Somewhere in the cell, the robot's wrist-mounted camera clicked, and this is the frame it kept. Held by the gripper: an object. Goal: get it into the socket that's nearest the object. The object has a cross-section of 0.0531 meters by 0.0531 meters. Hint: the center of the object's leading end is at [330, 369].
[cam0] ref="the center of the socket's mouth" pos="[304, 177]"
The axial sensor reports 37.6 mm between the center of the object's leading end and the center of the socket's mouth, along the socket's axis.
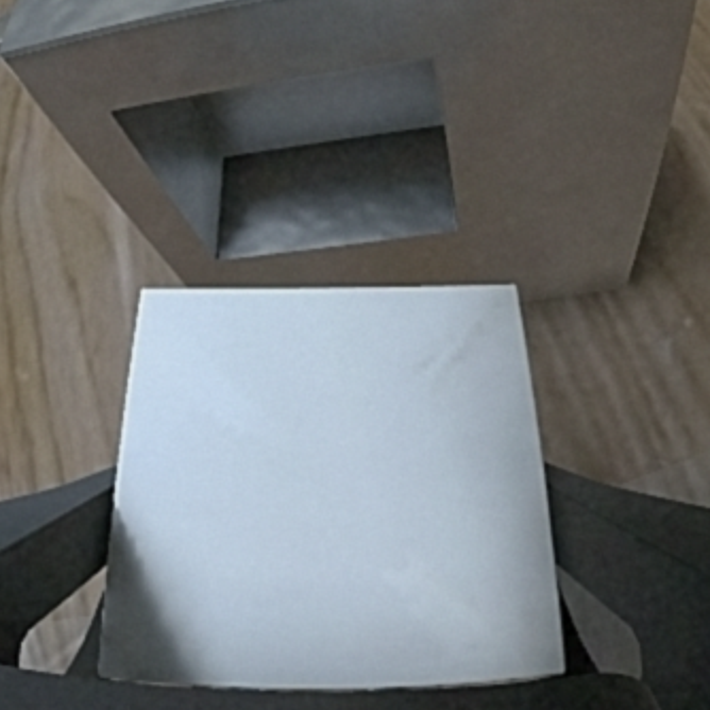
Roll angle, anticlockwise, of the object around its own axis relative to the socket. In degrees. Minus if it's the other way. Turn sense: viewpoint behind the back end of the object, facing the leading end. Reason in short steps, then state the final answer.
Across its leading end, its midline runs from [174, 368] to [486, 365]
Matched to the socket, that would run from [183, 382] to [488, 351]
So it's rolled about 12° clockwise
Final answer: -12
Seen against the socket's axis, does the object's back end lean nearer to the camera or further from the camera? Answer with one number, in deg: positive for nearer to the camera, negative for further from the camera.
6
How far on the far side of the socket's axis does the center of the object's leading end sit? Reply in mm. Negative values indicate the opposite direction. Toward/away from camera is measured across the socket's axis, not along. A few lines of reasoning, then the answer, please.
Leading end at [330, 369], socket at [304, 177]
Gap along the axis ≈ 37.6 mm
Pushed straight in, it lands at [326, 183]
Its miss has a component of 6.5 px further from the camera
Scale that way ≈ 2.96 px/mm
Offset = 6.5 / 2.96 = 2.2 mm
Final answer: 2.2
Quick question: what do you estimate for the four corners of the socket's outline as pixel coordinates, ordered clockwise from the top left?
[109, 111], [433, 56], [459, 230], [215, 260]
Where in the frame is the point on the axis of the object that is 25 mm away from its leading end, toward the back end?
[331, 513]
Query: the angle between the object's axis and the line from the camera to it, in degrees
64
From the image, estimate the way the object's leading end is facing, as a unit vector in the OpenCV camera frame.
[0.00, -0.79, 0.62]
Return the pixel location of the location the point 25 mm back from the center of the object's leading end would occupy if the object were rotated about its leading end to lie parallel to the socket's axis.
[332, 517]
